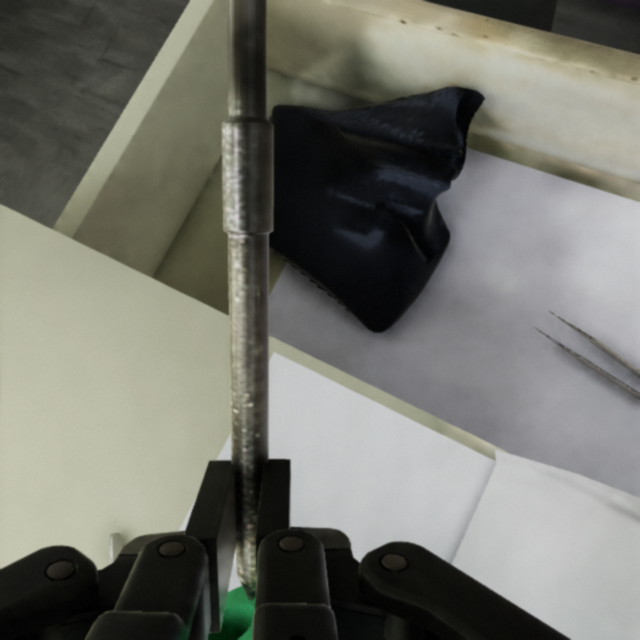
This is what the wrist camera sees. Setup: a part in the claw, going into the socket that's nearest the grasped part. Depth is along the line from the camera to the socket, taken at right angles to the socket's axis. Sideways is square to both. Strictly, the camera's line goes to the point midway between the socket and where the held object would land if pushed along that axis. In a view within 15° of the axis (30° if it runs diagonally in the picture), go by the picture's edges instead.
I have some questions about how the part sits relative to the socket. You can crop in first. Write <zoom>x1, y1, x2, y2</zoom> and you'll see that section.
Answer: <zoom>130, 440, 330, 640</zoom>
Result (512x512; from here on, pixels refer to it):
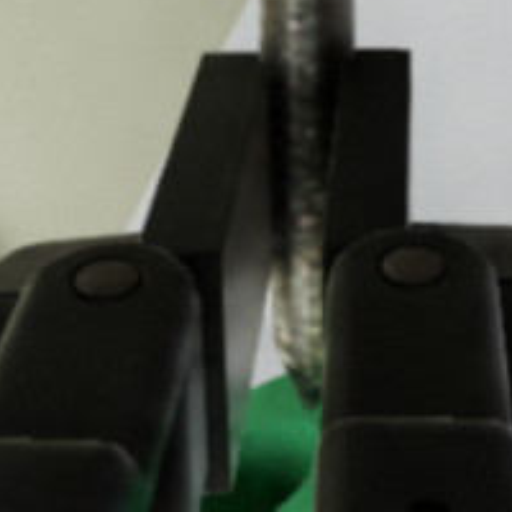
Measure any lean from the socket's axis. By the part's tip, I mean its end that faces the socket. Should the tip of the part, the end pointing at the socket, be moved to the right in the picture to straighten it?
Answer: Yes
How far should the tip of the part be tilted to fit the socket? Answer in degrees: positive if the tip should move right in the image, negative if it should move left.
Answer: +23.9°
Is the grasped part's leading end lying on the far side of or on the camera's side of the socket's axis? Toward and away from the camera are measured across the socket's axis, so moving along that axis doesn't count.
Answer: far side
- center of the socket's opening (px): (256, 473)
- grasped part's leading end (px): (310, 407)
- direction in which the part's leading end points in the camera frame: [-0.02, 0.97, 0.22]
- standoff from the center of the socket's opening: 1.1 mm
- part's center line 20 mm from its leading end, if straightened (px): (220, 251)
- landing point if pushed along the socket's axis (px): (315, 416)
